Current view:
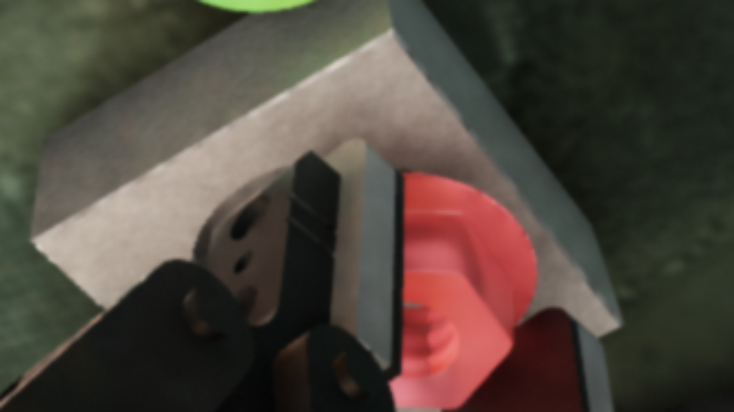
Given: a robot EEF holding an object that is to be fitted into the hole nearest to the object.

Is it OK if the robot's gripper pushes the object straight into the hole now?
Not yet. Tilt the object's tail end 9° right, pivoting on its leading end. Move the object 10.1 mm left and 6.5 mm to the far side. Then guide it straight in.

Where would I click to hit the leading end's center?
(408, 270)

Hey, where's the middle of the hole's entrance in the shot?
(332, 268)

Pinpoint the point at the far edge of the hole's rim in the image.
(348, 366)

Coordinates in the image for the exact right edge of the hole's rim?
(472, 248)

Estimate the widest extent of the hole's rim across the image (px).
283

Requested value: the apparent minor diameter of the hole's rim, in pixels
209

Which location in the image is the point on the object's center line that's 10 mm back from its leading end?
(405, 324)

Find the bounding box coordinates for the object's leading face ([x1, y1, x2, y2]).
[282, 171, 536, 361]

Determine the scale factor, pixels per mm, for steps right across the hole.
7.2

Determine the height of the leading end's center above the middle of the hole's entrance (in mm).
9.5

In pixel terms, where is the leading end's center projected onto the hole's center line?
(338, 316)

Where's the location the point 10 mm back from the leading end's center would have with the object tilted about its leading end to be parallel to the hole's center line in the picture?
(418, 324)

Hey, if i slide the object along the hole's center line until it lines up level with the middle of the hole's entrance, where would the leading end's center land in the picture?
(400, 223)

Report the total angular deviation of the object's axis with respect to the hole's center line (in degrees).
9
